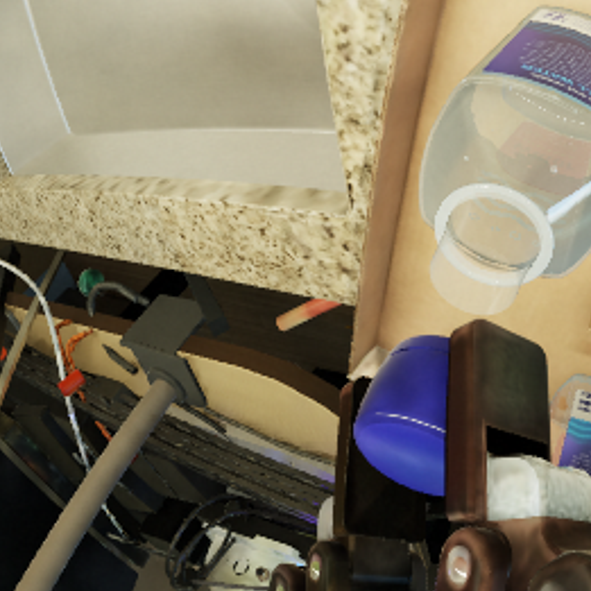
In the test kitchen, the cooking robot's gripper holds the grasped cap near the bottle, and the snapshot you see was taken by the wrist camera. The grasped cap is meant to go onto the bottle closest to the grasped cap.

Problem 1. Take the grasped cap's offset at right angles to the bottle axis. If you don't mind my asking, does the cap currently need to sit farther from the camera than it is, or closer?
closer

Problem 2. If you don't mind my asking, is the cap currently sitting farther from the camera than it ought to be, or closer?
farther

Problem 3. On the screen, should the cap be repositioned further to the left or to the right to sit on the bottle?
It should be repositioned further to the left.

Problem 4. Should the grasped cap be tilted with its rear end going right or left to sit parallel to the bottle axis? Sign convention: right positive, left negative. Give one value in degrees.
0
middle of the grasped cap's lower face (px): (451, 381)
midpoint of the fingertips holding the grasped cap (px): (437, 361)
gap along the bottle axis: 26.0 mm
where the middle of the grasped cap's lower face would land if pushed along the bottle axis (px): (483, 306)
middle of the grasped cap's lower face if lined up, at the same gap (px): (438, 354)
